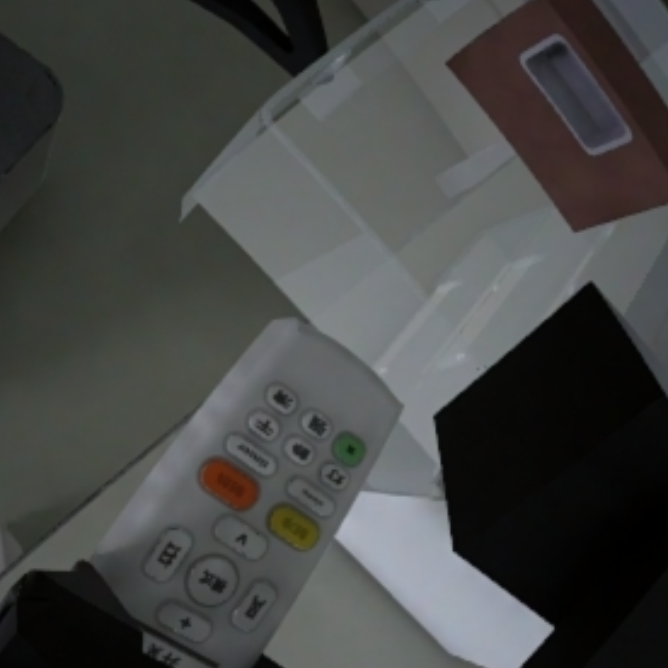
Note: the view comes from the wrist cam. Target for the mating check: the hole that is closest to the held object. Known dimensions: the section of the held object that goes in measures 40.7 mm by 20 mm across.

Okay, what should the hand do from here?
Tilt the held object's rear end 8.4 degrees left and 10.6 degrees closer to the camera, pivoting on its leading end. Roll it 2.7 degrees counterclockwise, as seen from its rear end. Then push it straight in.
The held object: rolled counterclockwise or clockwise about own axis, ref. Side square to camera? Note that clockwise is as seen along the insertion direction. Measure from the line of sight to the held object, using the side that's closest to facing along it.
Clockwise
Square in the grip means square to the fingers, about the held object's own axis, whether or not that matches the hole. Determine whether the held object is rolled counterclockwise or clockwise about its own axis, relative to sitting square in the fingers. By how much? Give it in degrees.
1.8 degrees clockwise
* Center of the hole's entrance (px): [576, 96]
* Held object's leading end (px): [344, 355]
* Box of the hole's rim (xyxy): [522, 38, 629, 151]
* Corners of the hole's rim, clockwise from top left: [522, 61], [560, 38], [629, 134], [588, 151]
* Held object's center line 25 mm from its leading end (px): [290, 435]
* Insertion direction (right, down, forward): [0.65, -0.72, 0.23]
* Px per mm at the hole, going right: 2.8
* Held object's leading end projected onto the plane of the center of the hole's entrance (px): [577, 96]
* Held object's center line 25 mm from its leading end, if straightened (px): [282, 423]
